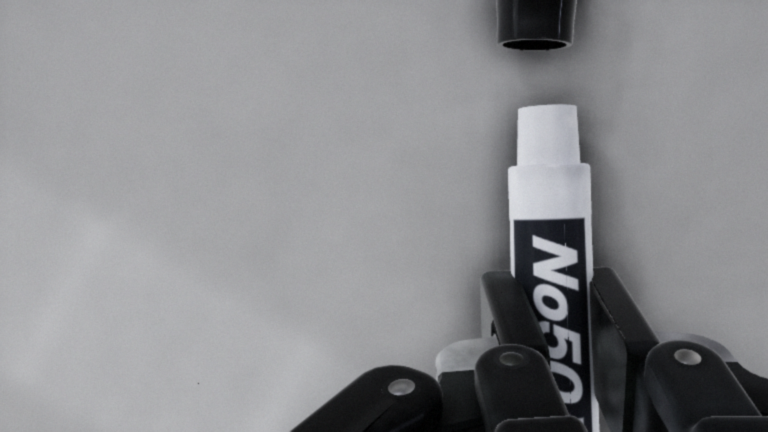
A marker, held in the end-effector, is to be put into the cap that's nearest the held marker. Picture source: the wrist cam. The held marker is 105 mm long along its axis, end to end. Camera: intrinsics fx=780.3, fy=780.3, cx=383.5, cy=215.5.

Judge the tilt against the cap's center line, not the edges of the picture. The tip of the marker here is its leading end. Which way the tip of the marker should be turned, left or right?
It should be turned to the right.
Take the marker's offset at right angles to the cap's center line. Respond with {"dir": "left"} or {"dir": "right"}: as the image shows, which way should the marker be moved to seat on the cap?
{"dir": "left"}
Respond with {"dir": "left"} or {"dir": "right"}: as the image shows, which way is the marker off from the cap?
{"dir": "right"}
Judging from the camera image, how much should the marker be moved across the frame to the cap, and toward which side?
3.1 mm toward the left
